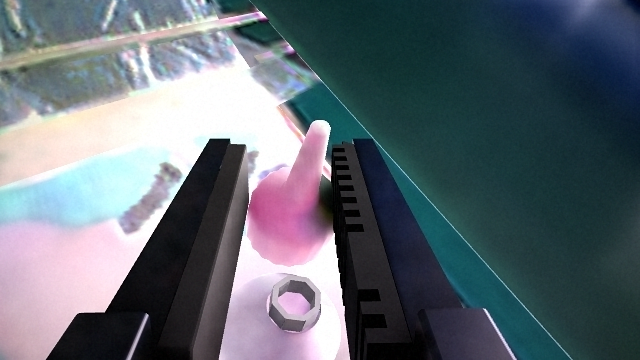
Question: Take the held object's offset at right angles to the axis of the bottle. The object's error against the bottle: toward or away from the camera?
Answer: Toward
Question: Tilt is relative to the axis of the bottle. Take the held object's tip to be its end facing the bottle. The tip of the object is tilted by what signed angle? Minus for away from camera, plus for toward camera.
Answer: -12°
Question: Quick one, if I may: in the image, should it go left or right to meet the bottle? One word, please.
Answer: right
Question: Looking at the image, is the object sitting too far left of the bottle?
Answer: Yes
